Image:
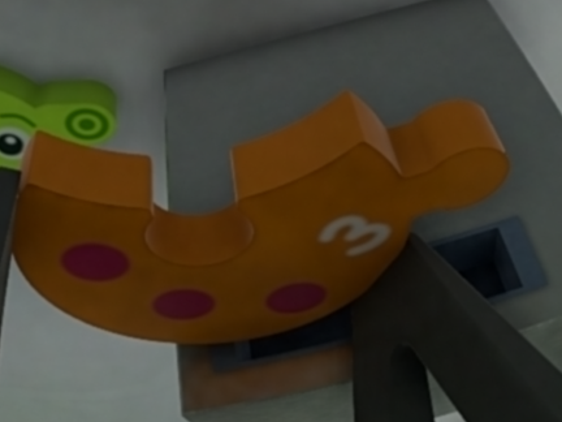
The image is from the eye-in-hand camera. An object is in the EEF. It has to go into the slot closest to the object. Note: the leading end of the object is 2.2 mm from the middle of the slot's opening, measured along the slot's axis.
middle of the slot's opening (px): [373, 296]
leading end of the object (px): [262, 313]
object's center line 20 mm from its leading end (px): [222, 248]
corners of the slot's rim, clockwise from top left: [228, 298], [498, 226], [523, 286], [236, 362]
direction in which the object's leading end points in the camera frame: [0.24, 0.70, 0.67]
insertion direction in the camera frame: [0.21, 0.70, 0.68]
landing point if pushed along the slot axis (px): [265, 319]
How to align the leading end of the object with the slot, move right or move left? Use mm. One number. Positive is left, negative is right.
-17
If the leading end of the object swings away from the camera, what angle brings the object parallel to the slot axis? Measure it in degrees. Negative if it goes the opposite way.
1
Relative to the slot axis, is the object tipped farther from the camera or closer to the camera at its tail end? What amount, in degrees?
1° farther
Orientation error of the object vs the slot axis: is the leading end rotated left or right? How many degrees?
1° right
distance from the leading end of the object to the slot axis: 17 mm
